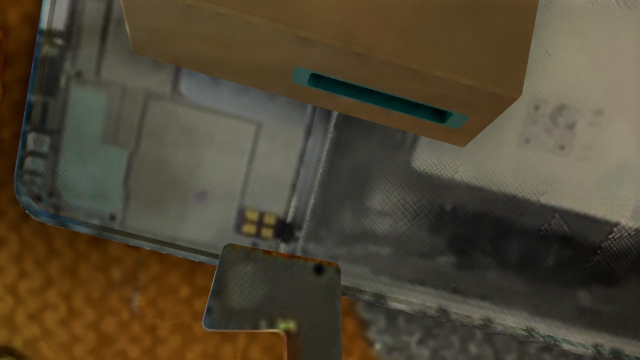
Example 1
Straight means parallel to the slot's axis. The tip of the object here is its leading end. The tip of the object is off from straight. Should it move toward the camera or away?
toward

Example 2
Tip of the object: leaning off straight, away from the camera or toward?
Away

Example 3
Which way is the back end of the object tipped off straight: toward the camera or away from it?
The back end is tipped toward the camera.

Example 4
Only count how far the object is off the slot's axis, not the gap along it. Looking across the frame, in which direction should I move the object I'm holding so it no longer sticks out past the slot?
To the right.

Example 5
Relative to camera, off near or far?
Far

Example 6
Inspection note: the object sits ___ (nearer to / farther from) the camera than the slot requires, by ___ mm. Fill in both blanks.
Farther from, 4.7 mm

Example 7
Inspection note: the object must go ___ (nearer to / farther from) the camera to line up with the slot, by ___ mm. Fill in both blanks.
Nearer to, 4.7 mm

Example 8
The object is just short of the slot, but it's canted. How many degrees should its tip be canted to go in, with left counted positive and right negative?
-12°

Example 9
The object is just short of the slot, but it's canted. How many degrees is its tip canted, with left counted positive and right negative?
+12°

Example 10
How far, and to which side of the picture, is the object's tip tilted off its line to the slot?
12° to the left
